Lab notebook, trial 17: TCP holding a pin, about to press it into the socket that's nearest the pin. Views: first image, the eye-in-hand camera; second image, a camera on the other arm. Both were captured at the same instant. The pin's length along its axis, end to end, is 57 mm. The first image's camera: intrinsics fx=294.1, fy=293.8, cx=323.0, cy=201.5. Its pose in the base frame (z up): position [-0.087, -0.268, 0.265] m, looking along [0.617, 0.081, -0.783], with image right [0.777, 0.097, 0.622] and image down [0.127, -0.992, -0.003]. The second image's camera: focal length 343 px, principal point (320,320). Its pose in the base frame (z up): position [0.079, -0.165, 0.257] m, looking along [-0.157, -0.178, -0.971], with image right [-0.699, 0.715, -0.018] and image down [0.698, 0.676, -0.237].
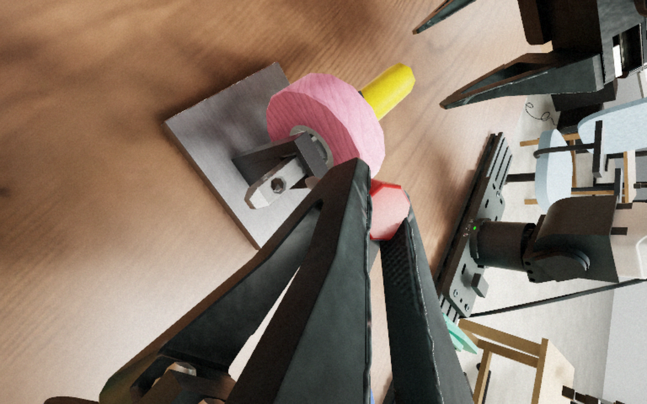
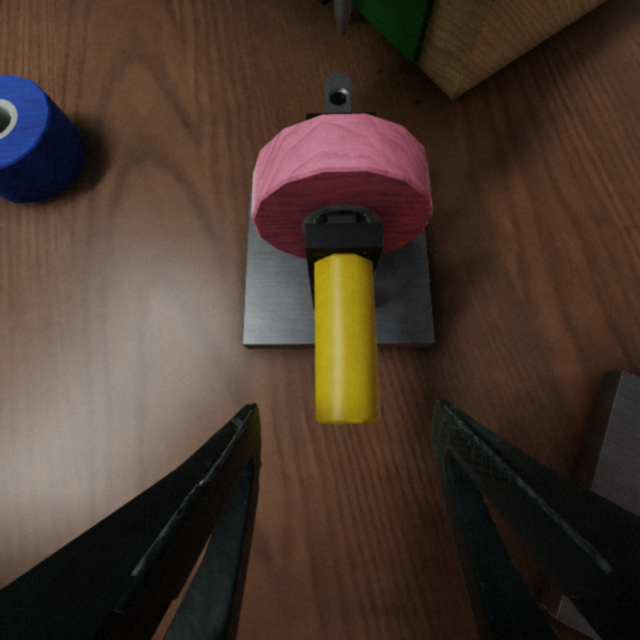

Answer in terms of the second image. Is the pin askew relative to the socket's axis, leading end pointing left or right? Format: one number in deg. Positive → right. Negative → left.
2.4

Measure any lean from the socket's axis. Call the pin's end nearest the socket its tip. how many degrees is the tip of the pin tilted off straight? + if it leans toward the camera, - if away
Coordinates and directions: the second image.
+18.4°

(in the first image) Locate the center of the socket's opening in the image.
(278,184)

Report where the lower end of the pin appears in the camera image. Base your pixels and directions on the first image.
(307,180)

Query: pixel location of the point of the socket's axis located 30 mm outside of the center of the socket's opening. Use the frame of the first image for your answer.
(314,181)

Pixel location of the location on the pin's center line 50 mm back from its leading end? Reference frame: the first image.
(372,207)

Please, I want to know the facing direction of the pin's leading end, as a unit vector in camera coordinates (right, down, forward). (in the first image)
[-0.41, -0.21, 0.89]

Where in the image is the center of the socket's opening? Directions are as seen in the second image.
(338,96)

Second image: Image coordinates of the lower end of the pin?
(342,34)

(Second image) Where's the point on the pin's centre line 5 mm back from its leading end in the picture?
(342,16)

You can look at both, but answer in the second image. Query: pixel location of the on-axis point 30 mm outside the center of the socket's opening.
(341,20)

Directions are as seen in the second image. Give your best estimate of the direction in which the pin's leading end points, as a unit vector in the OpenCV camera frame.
[0.04, 0.53, 0.85]

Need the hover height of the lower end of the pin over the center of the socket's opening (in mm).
25.4 mm

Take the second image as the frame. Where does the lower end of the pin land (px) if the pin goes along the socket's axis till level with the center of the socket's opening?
(339,96)

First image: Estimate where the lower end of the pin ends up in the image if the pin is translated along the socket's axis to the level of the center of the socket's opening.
(277,183)

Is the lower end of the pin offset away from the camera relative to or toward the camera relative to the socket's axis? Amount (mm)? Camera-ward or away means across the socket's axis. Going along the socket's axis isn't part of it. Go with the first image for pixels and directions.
Toward, 0.3 mm

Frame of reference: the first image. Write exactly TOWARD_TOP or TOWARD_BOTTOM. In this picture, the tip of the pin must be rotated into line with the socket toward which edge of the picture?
TOWARD_BOTTOM

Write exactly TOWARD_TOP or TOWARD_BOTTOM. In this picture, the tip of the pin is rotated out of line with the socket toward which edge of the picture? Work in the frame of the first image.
TOWARD_TOP
